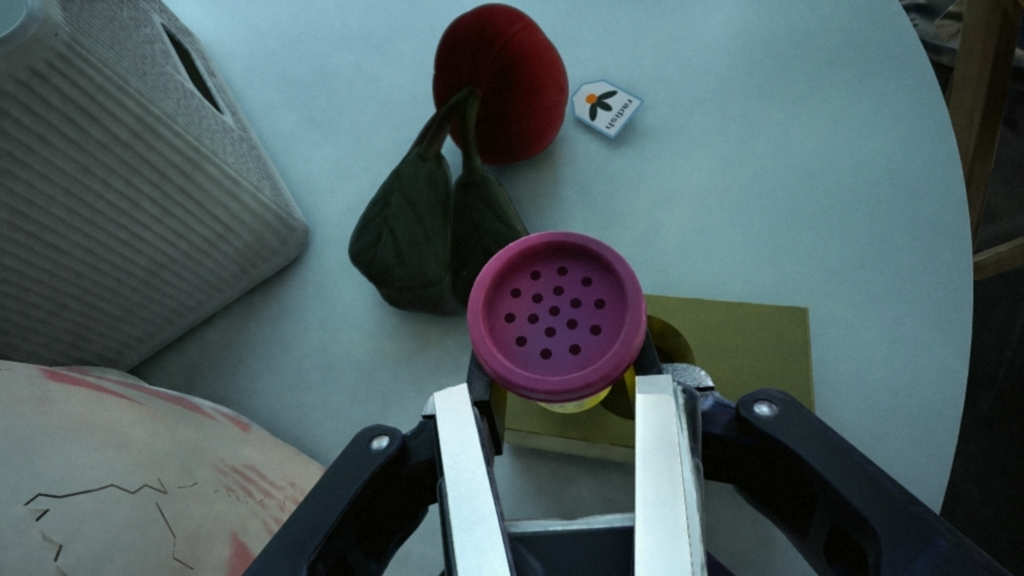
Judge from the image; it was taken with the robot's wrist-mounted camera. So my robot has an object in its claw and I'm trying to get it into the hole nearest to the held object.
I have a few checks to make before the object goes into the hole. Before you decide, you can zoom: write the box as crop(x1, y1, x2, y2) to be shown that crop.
crop(440, 180, 800, 540)
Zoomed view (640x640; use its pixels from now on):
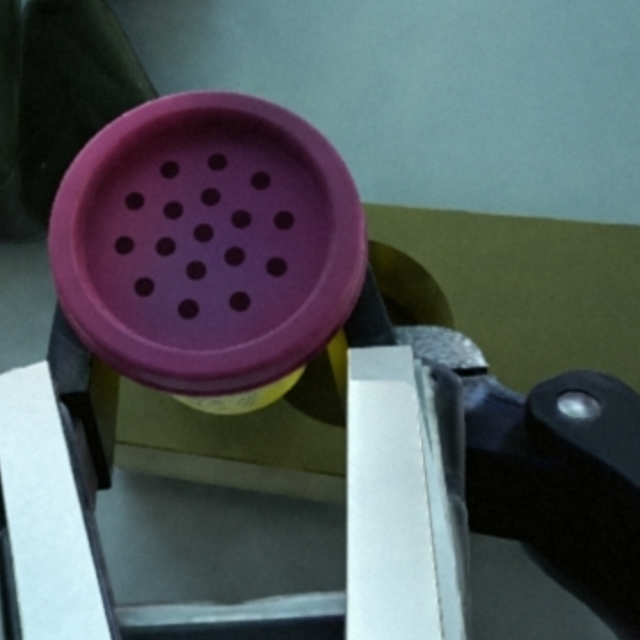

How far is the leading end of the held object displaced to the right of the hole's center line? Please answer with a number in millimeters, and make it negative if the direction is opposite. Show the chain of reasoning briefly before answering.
Bottom at (225, 327), hole at (352, 329)
Gap along the axis ≈ 13.2 mm
Pushed straight in, it lands at (230, 343)
Its miss has a component of 122.2 px to the left
Scale that way ≈ 4.55 px/mm
Offset = 122.2 / 4.55 = 26.9 mm
=> -26.9

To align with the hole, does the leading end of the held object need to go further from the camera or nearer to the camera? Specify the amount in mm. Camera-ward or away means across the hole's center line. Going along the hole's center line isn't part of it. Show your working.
Bottom at (225, 327), hole at (352, 329)
Gap along the axis ≈ 13.2 mm
Pushed straight in, it lands at (230, 343)
Its miss has a component of 14.1 px nearer to the camera
Scale that way ≈ 4.37 px/mm
Offset = 14.1 / 4.37 = 3.2 mm
=> Further, 3.2 mm

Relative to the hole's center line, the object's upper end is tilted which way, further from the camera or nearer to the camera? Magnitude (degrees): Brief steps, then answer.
If it were straight, the object would be seen about 17° from end-on
It's seen about 18° from end-on
Its upper end leans 18 - 17 = 1° further from the camera, so its bottom points nearer to the camera
=> Further, 1°
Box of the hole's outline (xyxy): [253, 238, 455, 428]
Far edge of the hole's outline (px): (346, 237)
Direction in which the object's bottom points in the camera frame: [0.17, 0.43, 0.89]
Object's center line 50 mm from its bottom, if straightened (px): (202, 240)
